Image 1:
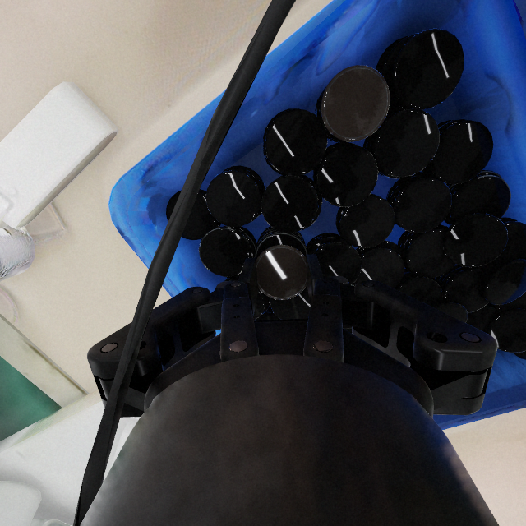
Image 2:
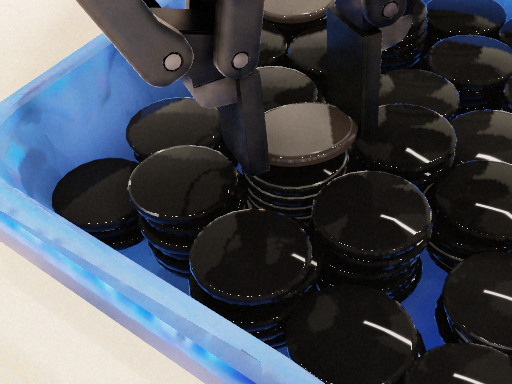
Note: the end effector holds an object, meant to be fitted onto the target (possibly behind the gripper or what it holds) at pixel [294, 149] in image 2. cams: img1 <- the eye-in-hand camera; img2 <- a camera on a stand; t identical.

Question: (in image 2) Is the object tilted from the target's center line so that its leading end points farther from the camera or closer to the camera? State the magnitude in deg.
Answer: closer, 9°

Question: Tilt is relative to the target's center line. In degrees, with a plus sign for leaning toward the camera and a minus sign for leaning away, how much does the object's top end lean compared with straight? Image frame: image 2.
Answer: -9°

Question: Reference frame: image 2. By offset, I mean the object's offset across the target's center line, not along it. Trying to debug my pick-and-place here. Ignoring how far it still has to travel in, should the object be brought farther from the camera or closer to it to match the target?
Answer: Farther

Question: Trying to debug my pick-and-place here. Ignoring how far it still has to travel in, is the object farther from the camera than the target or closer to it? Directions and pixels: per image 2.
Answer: Closer

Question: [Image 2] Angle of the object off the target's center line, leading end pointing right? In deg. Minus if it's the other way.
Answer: 4

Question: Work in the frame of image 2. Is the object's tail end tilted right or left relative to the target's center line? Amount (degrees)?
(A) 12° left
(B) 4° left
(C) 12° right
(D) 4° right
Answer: B

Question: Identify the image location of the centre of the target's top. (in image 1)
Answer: [281, 258]

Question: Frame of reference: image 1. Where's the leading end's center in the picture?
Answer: [281, 272]

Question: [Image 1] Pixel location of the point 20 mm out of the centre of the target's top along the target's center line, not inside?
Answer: [281, 270]

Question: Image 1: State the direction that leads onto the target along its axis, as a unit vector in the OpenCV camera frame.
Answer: [0.05, -0.37, 0.93]

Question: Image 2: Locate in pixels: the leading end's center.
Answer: [300, 136]

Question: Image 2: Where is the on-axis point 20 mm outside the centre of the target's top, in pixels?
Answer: [292, 101]

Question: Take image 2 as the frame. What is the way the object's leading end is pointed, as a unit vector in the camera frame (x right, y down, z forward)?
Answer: [0.14, 0.82, 0.56]

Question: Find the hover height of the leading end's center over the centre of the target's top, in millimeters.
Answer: 9.8 mm

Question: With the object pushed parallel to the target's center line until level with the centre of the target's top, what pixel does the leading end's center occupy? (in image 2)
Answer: [301, 159]

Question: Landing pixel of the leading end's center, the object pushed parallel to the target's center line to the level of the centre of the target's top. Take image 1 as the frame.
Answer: [281, 266]
